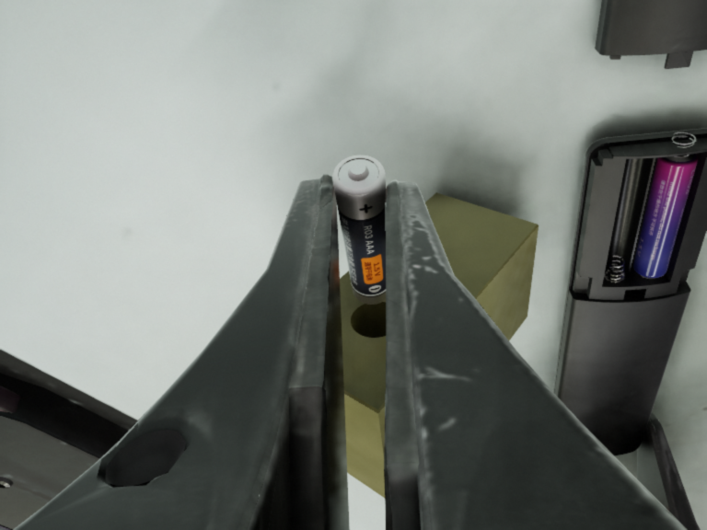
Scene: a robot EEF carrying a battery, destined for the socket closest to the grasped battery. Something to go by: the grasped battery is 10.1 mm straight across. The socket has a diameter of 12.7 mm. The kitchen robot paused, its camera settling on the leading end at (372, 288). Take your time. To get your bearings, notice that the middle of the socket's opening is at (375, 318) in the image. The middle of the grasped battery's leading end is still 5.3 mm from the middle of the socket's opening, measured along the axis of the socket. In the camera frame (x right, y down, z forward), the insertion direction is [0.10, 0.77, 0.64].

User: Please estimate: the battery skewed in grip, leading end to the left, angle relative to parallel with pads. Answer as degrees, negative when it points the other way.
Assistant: 0

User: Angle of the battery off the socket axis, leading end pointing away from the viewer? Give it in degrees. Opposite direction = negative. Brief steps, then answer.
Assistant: Leading end at (372, 288)
30 mm back along its center line: (363, 214)
If it were straight, that would be at (360, 186)
The difference has a component of 22.8 px toward the viewer
At about 2.58 px/mm, that's 22.8 / 2.58 = 8.8 mm
Its tail end leans asin(8.8 / 30) = 17° that way, so its leading end points away from the viewer
Answer: 17

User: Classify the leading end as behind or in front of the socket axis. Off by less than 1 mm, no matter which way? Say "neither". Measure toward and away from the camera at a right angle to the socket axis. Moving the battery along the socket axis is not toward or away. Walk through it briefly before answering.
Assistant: Leading end at (372, 288), socket at (375, 318)
Gap along the axis ≈ 5.3 mm
Pushed straight in, it lands at (374, 303)
Its miss has a component of 15.6 px away from the viewer
Scale that way ≈ 2.76 px/mm
Offset = 15.6 / 2.76 = 5.7 mm
Answer: Behind
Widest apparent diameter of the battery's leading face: 40 px
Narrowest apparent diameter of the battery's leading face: 34 px
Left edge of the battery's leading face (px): (352, 290)
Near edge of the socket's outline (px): (377, 337)
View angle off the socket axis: 45°
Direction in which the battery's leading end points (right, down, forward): [0.09, 0.54, 0.83]
